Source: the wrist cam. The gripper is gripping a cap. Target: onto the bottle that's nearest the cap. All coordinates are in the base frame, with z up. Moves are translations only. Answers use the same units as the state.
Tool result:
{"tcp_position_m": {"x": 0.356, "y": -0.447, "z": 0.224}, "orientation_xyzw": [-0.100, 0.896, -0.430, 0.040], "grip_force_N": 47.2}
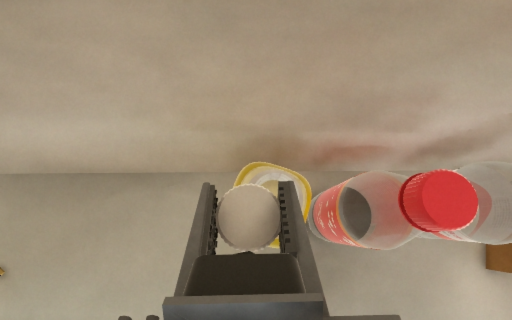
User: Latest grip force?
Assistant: 47.2 N
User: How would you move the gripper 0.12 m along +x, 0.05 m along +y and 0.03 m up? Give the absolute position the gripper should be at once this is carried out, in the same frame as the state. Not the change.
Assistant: {"x": 0.476, "y": -0.397, "z": 0.254}
